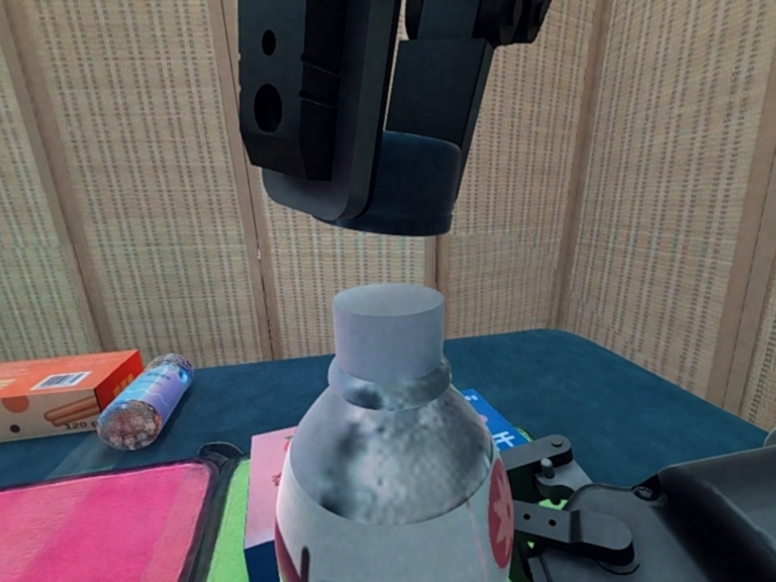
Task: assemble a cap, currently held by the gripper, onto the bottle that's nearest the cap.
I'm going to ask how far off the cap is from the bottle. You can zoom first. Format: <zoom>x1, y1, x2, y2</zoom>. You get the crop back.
<zoom>220, 50, 540, 370</zoom>
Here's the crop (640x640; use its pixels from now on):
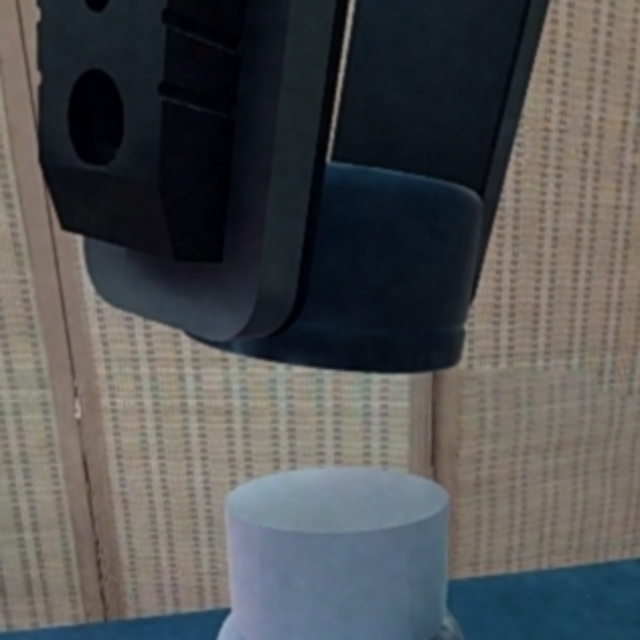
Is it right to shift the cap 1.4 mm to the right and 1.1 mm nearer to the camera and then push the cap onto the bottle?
No. Tilt the cap's top 7.1° to the left and 4.8° further from the camera, pivoting on its lower end. Then make that move, and guide it straight on.
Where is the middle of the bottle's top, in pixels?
(336, 493)
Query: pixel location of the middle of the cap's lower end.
(322, 344)
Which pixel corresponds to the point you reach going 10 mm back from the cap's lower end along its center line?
(332, 253)
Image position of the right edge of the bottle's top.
(448, 492)
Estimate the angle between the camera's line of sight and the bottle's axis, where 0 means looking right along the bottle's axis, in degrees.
73.1
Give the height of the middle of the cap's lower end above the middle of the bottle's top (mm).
17.8
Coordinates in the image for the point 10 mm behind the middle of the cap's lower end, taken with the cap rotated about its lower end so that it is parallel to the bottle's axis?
(321, 252)
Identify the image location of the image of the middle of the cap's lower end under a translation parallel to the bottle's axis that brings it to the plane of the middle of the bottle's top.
(324, 491)
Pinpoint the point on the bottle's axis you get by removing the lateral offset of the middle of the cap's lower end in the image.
(334, 344)
